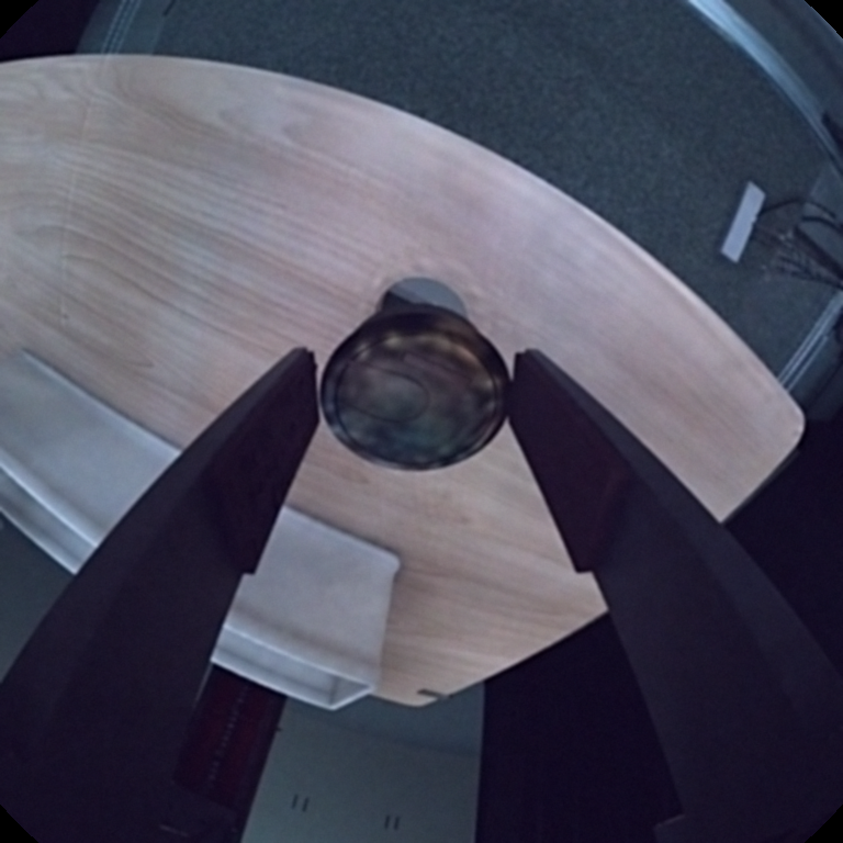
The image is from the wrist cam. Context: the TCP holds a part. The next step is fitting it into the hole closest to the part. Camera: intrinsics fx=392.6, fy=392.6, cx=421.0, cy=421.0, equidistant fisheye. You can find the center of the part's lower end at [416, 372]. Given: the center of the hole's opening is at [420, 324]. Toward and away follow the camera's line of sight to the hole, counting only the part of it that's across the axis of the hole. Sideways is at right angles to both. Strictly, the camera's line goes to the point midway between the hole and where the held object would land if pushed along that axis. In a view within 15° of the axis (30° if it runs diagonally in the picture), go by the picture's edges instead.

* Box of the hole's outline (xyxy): [373, 277, 468, 367]
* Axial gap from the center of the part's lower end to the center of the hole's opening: 75.0 mm
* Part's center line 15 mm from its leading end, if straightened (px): [407, 399]
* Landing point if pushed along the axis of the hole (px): [441, 301]
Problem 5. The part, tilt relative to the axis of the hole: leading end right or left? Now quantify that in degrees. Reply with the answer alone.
Left, 11°
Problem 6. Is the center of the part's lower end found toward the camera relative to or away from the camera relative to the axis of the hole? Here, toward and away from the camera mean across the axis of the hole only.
Toward
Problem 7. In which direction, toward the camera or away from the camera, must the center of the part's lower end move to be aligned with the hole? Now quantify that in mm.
Away, 13.9 mm
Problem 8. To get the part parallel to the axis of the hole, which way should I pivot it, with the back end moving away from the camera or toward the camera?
Toward
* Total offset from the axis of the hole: 14.8 mm
